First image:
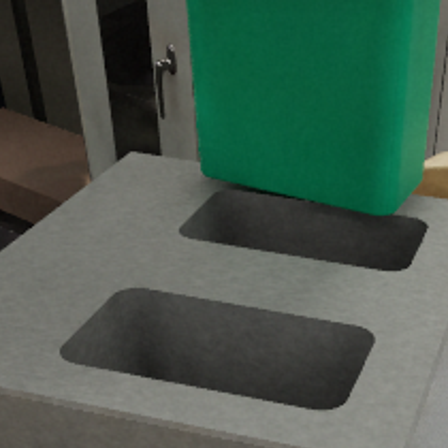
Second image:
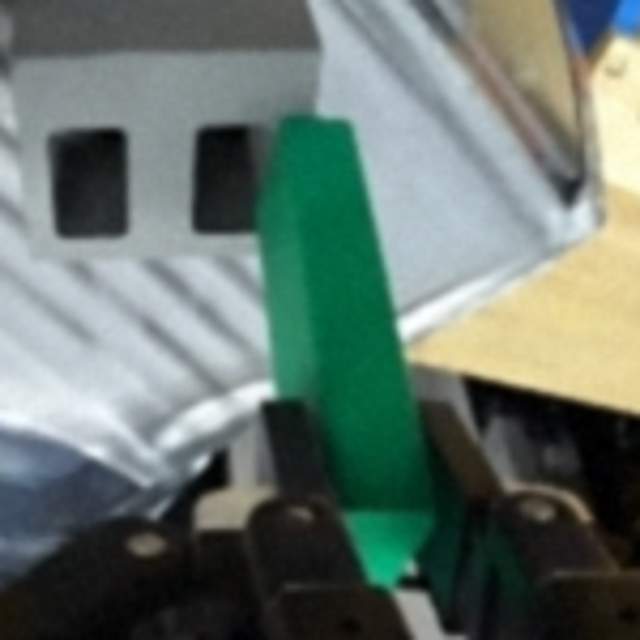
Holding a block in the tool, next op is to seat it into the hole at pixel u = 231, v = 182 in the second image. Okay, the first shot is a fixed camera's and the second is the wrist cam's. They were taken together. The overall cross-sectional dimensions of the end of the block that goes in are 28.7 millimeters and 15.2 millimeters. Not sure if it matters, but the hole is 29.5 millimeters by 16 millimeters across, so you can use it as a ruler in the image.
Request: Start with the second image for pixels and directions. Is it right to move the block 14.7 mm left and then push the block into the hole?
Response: No. Swing the block's rear end 2° right, pivoting on its leading end. Roll it 7° counterclockwise, as seen from its rear end. Then make that move, and push it straight in.
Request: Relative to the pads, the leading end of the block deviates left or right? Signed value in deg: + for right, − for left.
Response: -1
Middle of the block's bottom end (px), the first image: (312, 176)
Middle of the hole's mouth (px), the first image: (305, 227)
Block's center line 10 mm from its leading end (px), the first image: (313, 100)
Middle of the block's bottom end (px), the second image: (302, 170)
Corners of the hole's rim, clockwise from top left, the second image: (195, 125), (276, 124), (265, 233), (191, 235)
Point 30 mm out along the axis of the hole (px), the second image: (247, 287)
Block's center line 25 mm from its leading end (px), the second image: (317, 257)
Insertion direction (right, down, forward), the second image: [-0.06, -0.75, 0.66]
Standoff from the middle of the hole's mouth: 0.9 mm
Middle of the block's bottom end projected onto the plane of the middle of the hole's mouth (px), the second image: (302, 168)
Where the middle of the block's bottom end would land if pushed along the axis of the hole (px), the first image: (312, 182)
